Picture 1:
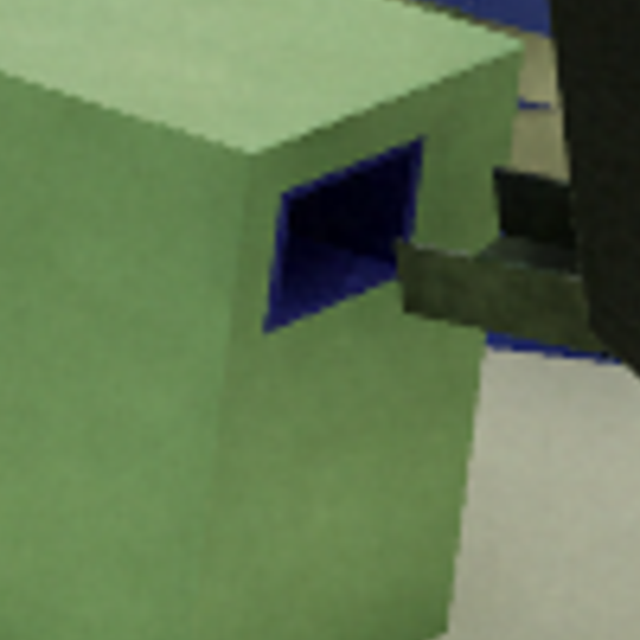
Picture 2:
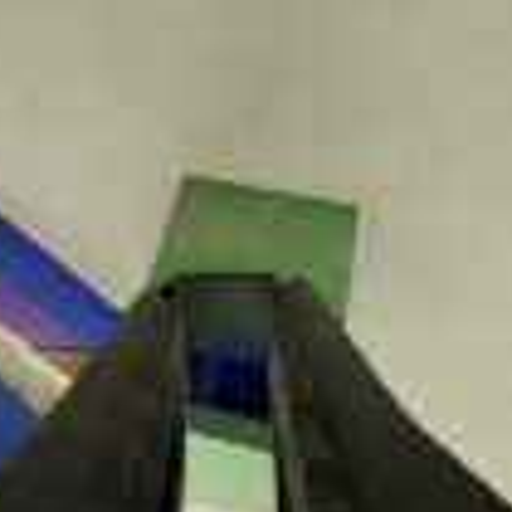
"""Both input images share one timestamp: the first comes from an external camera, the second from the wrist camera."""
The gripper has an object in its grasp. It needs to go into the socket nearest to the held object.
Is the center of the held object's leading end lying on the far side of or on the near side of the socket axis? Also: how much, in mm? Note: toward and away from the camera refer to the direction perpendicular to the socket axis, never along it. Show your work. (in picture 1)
Picture 1: leading end at (449, 239), socket at (344, 234)
Picture 2: leading end at (229, 368), socket at (249, 382)
Let g be the gap along the axis, d the offset away from picture 1's camera, and s the offset downward in picture 1
s ≈ -1.9 mm
In picture 1 it looks 6.9 mm out along the axis: 0.88 g + 0.48 d = 6.9
In picture 2 it looks -2.8 mm across the axis (right is positive): -0.79 d + 0.62 s = -2.8
Solving: g = 6.7 mm, d = 2.1 mm
Answer: 2.1 mm to the far side

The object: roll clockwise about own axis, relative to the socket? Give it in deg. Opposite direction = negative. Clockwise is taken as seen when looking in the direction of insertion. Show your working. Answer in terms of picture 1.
Across its leading end, its midline runs from (445, 203) to (454, 276)
Matched to the socket, that would run from (450, 200) to (449, 279)
So it's rolled about 13° counterclockwise
Answer: -13

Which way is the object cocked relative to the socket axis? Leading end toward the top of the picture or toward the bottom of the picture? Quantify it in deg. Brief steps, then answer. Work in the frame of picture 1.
Leading end at (449, 239)
10 mm back along its center line: (571, 264)
If it were straight, that would be at (574, 281)
The difference has a component of 14.6 px toward the top of the picture
At about 14.91 px/mm, that's 14.6 / 14.91 = 1.0 mm
Its tail end leans asin(1.0 / 10) = 6° that way, so its leading end points toward the bottom of the picture
Answer: 6° down

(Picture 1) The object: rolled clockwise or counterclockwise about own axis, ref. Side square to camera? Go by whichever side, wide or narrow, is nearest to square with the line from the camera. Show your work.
Across its leading end, its midline runs from (445, 203) to (454, 276)
Square to the camera, that would run from (458, 200) to (441, 279)
So it's rolled about 32° counterclockwise
Answer: Counterclockwise

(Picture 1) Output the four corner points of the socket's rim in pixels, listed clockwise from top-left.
(290, 199), (413, 149), (398, 268), (275, 320)

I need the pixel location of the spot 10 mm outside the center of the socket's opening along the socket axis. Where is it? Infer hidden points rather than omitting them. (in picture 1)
(468, 275)

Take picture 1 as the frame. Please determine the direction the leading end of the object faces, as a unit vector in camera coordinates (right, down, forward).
[-0.81, -0.18, 0.57]

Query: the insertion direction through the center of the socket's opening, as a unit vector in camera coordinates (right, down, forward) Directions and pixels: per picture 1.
[-0.83, -0.28, 0.49]

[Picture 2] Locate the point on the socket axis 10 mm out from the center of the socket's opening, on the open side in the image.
(247, 357)

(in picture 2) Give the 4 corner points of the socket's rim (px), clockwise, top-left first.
(209, 343), (301, 365), (292, 424), (194, 400)

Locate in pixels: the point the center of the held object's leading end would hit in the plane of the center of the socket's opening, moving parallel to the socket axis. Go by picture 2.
(231, 384)

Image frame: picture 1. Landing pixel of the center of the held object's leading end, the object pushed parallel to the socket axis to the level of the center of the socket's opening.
(367, 212)
